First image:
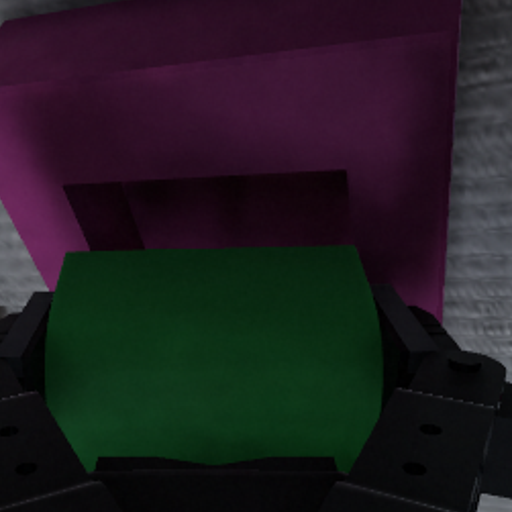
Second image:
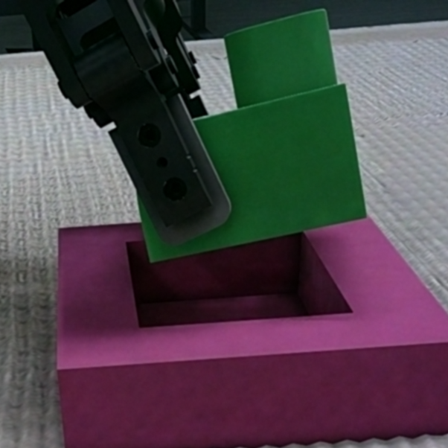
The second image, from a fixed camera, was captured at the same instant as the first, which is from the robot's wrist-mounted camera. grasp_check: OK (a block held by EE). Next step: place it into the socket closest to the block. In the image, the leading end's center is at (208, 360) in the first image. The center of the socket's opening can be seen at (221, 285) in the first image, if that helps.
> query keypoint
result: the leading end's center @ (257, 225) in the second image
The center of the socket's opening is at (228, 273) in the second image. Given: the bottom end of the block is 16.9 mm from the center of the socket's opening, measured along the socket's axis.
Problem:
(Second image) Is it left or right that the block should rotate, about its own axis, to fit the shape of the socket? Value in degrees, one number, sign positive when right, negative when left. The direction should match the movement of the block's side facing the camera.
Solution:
11
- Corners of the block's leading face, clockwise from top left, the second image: (173, 231), (349, 194), (367, 218), (149, 262)
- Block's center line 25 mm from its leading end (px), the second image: (242, 148)
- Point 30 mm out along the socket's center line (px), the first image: (189, 380)
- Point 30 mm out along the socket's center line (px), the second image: (230, 188)
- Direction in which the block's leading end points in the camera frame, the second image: [0.23, 0.94, 0.24]
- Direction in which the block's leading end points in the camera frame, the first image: [0.05, -0.65, 0.76]
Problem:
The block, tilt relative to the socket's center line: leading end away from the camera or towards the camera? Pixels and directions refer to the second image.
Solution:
Towards
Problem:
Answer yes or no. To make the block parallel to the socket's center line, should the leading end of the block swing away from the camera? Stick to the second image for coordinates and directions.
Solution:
Yes
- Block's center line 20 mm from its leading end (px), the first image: (209, 417)
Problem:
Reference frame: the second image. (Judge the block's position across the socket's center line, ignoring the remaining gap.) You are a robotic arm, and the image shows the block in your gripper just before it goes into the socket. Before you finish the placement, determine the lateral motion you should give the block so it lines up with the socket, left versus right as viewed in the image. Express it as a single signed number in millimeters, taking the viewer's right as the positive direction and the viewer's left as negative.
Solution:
-8.9 mm
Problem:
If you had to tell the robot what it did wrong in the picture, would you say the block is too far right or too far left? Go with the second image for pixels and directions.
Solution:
I'd say it's too far right.
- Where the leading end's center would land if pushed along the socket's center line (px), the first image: (224, 310)
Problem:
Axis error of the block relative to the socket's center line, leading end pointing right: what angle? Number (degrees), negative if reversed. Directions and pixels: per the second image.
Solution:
12
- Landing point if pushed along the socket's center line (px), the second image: (255, 273)
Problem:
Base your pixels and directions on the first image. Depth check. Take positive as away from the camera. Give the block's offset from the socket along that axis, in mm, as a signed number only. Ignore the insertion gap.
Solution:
+8.5
